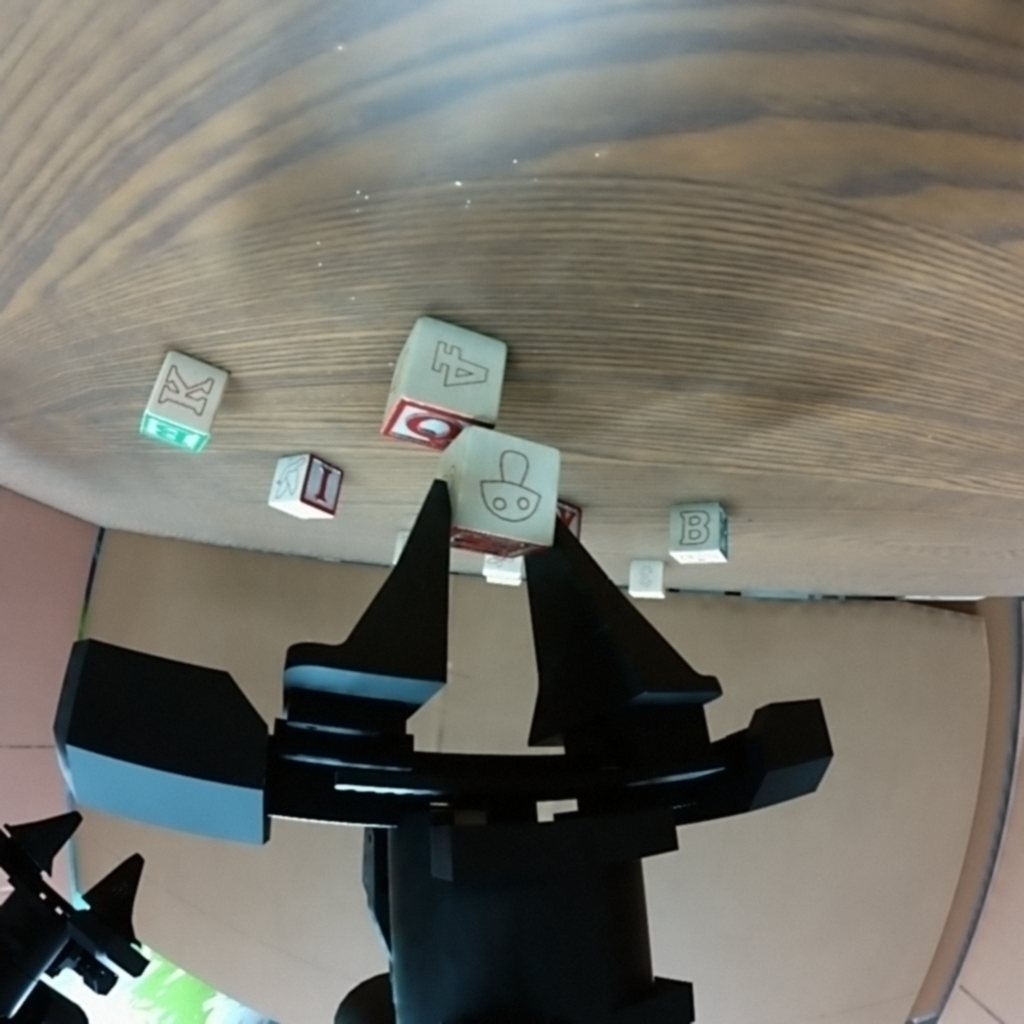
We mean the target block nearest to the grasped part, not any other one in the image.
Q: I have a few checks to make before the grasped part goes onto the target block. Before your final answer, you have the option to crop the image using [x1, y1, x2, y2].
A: [320, 250, 730, 660]
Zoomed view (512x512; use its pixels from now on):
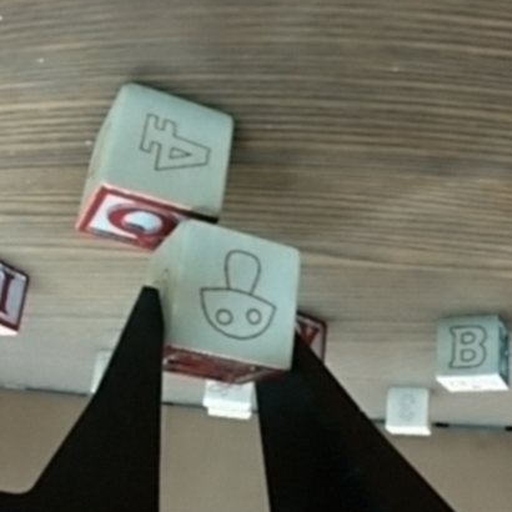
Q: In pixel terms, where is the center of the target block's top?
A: [143, 225]
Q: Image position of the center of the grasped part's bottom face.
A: [222, 251]
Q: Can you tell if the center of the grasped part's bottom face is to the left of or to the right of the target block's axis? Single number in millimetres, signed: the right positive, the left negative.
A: 20.5
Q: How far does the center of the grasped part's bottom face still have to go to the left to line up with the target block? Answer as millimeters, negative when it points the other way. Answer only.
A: 20.5
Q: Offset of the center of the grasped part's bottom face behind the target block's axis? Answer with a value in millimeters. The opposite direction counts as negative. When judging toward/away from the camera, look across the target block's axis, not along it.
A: 1.8
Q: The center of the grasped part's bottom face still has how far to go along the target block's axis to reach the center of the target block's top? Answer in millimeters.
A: 3.1 mm
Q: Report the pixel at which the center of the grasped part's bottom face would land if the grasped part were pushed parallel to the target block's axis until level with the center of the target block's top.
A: [223, 240]
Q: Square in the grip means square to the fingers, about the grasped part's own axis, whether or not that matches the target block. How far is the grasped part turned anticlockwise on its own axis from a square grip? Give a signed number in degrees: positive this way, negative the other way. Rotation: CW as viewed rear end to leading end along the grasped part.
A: -0.2
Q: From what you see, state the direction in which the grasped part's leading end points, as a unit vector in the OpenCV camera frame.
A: [0.11, -0.96, 0.26]
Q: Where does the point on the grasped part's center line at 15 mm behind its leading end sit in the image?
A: [215, 309]
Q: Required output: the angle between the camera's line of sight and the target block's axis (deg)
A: 66.1°
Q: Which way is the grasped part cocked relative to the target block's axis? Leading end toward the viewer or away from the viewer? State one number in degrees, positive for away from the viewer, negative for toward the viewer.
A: -1.1
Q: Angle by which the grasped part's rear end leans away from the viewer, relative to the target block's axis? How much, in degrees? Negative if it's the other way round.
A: 1.1
